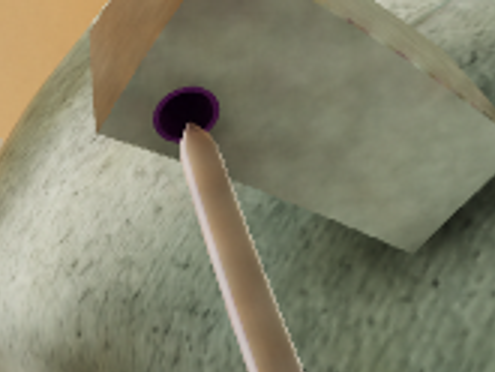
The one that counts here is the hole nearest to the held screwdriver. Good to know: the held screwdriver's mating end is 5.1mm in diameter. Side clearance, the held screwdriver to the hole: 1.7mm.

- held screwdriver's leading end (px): [190, 125]
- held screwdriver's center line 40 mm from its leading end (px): [254, 319]
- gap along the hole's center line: 11.9 mm
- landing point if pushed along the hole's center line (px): [179, 89]
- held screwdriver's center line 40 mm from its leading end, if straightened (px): [250, 314]
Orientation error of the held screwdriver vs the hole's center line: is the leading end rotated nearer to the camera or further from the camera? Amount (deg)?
nearer, 1 degree
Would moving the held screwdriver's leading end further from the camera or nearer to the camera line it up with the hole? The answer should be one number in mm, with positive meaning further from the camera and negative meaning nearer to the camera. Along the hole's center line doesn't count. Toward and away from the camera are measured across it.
5.0
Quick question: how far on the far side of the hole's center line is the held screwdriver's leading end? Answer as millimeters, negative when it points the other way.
-5.0
